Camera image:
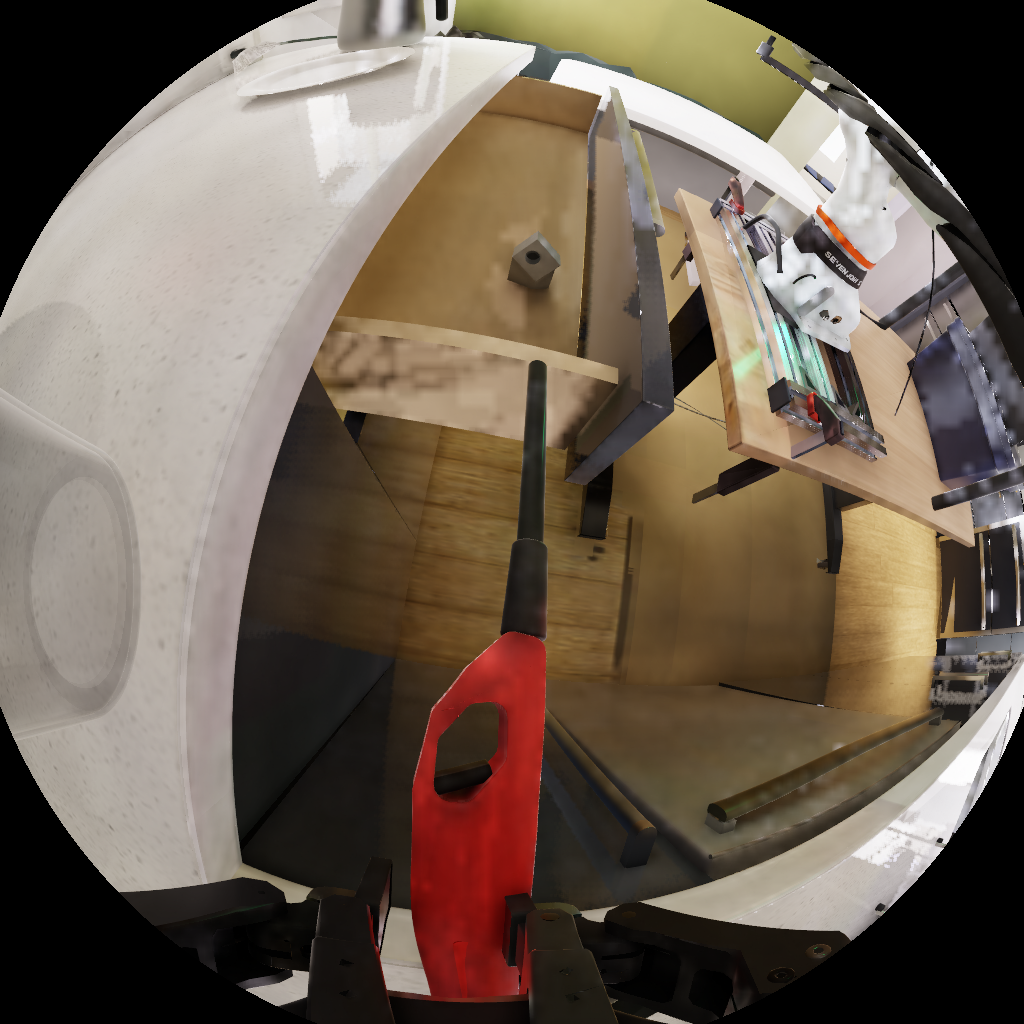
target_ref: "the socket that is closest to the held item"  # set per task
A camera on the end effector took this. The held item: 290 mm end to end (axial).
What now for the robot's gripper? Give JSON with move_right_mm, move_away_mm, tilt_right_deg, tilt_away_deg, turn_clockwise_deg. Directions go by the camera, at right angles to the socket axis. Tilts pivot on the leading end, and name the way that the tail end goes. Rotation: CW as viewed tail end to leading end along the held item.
{"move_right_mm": -10.0, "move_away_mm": 1.4, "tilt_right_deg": 0, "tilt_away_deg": -1, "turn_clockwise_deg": 0}
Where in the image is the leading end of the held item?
(537, 366)
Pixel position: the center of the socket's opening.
(532, 257)
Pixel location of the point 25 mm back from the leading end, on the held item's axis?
(536, 397)
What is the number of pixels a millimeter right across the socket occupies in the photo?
1.1
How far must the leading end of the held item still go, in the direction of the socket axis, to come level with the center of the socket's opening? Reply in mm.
Hard to tell from this far: about 150 to 186 mm. A closer look would settle it.
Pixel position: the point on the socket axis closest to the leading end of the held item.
(518, 367)
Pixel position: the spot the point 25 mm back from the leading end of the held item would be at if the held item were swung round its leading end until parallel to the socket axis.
(535, 397)
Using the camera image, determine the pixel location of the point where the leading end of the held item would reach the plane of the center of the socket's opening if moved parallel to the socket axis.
(544, 257)
